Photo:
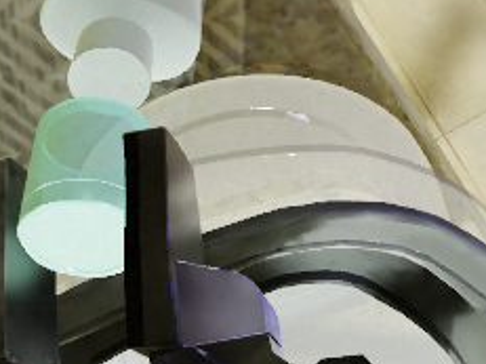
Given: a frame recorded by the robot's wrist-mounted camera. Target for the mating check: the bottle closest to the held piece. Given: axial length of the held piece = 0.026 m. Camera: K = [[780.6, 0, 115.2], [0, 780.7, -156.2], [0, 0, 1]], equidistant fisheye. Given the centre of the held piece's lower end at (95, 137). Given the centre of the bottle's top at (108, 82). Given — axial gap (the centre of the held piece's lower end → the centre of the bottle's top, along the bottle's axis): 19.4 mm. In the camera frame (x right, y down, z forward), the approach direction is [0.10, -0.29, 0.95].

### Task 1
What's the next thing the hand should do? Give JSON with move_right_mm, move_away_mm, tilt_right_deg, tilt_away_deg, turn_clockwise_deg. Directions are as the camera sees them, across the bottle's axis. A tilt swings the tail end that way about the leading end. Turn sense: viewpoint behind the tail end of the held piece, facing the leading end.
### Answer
{"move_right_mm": 0.5, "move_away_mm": 0.0, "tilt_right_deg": -4, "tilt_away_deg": -7, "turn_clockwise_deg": 0}
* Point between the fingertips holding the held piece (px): (84, 163)
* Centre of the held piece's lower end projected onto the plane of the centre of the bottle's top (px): (106, 81)
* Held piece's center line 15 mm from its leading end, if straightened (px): (84, 188)
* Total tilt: 8°
